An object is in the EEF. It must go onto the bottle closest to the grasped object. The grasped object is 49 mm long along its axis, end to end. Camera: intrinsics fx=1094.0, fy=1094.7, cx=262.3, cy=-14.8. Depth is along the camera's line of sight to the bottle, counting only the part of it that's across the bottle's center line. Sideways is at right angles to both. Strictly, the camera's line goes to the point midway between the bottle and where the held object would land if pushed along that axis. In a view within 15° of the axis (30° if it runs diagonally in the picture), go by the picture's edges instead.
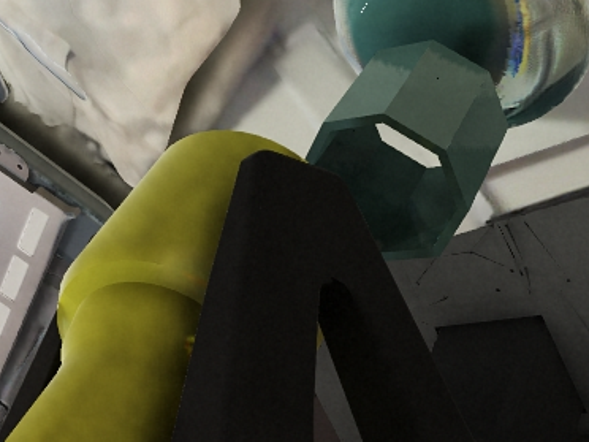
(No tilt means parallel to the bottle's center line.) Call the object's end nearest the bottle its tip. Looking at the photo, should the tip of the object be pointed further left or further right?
It should be pointed further right.
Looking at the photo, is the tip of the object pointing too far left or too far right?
It's pointing too far left.
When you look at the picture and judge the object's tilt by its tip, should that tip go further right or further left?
The tip should go further right.
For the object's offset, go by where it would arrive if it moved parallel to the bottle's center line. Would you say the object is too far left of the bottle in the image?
Yes
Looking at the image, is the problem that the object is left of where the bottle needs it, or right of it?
It's left of it.
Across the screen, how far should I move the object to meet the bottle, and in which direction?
11 mm to the right
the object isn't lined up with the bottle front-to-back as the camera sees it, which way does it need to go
forward, toward the camera
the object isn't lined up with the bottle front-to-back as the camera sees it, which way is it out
back, away from the camera
